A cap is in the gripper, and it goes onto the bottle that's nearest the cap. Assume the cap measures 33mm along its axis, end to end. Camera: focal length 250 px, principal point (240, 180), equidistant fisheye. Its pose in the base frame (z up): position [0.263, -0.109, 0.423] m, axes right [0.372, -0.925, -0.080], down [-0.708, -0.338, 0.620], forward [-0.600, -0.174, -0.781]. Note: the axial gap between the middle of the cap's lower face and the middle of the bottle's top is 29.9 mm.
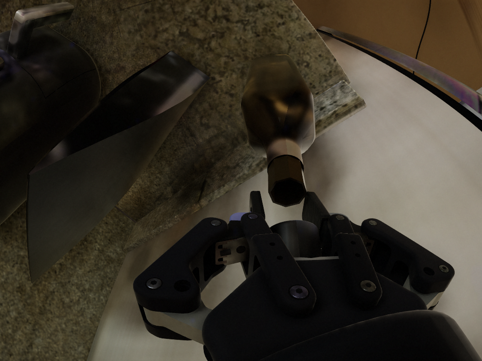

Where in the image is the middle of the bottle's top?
(287, 193)
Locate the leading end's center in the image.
(291, 232)
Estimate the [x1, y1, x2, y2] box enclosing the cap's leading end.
[264, 218, 317, 243]
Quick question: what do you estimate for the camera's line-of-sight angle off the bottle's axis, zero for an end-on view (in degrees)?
41°
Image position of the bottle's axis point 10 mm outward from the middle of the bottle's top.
(288, 203)
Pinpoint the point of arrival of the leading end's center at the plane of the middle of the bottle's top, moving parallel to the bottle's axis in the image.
(288, 197)
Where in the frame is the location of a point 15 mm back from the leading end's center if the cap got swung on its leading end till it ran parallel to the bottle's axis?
(293, 253)
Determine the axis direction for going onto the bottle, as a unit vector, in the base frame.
[0.00, 0.00, -1.00]
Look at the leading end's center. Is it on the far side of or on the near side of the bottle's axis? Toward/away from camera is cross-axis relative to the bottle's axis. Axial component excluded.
far side
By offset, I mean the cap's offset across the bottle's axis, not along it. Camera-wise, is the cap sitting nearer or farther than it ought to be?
farther
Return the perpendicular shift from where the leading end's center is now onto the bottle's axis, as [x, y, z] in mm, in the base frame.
[3.0, 2.1, 0.0]
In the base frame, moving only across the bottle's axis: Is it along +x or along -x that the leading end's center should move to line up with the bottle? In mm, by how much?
+x, 3.0 mm
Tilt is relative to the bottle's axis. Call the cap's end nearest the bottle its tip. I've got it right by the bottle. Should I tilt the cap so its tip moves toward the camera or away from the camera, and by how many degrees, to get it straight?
Tip away from the camera, 13°
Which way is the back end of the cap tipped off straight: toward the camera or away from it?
The back end is tipped away from the camera.
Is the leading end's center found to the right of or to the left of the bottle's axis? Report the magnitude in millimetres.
right, 0.1 mm
